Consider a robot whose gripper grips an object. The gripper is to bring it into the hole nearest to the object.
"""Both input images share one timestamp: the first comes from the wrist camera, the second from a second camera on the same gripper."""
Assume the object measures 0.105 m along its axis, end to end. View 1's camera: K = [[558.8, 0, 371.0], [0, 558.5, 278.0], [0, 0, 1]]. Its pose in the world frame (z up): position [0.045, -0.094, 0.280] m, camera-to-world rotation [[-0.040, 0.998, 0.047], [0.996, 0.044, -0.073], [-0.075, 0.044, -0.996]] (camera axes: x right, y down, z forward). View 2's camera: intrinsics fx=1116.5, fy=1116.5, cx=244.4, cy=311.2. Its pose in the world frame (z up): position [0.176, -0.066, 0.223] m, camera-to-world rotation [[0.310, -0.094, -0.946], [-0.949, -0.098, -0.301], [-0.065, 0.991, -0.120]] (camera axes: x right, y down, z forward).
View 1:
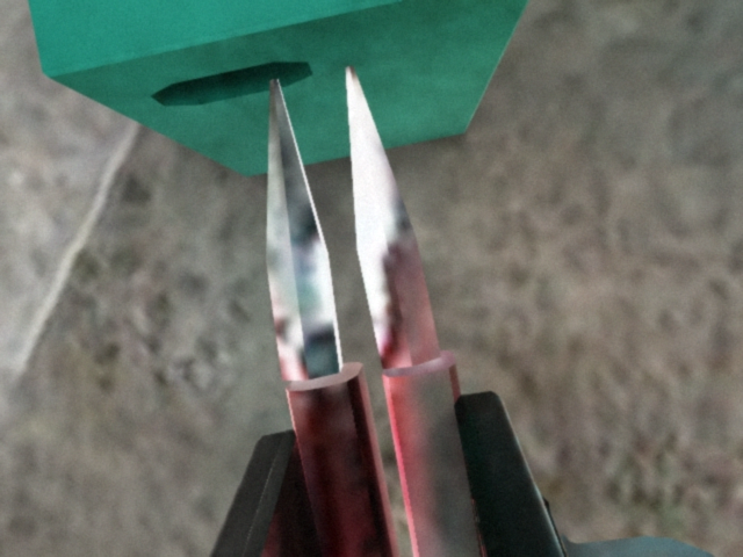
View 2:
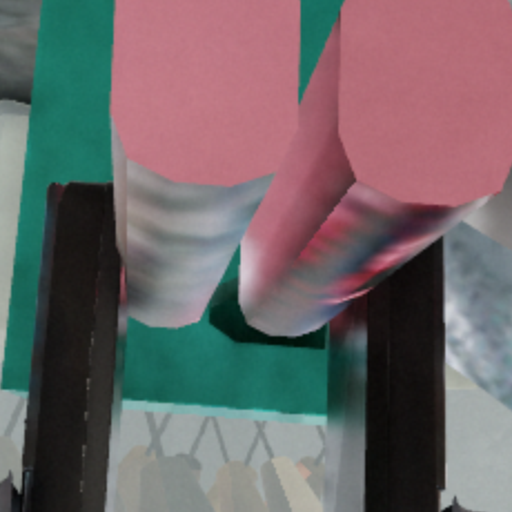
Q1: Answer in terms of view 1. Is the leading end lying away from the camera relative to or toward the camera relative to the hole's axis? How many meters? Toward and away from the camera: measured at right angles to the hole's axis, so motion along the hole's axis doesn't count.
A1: 0.0023 m toward
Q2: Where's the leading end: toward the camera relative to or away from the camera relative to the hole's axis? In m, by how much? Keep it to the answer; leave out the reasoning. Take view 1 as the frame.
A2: 0.0023 m toward
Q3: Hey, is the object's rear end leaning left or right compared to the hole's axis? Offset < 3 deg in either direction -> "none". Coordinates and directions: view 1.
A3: none
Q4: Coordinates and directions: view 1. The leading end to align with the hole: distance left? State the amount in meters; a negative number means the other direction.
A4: 0.0108
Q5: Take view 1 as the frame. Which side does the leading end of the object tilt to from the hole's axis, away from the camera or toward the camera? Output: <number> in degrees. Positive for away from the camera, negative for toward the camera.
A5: -1
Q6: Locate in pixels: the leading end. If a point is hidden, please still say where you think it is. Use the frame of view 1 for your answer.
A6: (311, 72)
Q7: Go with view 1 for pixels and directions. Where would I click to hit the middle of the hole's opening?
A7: (233, 85)
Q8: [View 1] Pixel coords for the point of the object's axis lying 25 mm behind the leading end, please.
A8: (343, 253)
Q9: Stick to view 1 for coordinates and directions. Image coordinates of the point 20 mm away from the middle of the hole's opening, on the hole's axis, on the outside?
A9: (260, 227)
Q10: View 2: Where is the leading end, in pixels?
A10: (210, 307)
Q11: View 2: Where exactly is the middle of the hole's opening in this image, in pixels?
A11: (285, 311)
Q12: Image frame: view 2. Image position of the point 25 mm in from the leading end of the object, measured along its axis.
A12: (224, 280)
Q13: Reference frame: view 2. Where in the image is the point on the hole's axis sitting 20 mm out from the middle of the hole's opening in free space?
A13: (304, 294)
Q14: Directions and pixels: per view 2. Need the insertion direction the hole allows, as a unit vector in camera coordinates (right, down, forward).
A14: [-0.09, 0.11, 0.99]
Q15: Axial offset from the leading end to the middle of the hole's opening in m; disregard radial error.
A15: 0.0007 m
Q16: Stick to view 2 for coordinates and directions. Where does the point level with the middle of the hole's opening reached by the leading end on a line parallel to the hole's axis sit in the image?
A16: (210, 307)
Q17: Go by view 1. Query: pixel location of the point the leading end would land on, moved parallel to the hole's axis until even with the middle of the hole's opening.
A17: (310, 67)
